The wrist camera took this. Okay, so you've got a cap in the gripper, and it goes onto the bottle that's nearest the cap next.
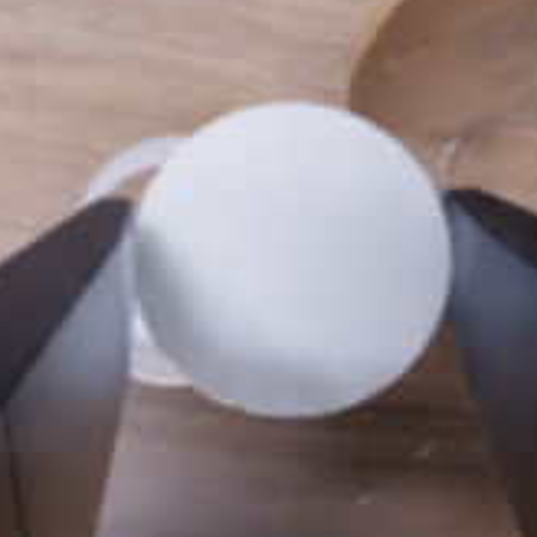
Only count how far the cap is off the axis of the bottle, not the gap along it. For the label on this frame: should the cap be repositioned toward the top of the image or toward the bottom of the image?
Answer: Top

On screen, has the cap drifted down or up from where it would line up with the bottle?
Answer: Down

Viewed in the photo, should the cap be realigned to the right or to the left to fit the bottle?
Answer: Left

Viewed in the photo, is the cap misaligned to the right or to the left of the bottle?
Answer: Right
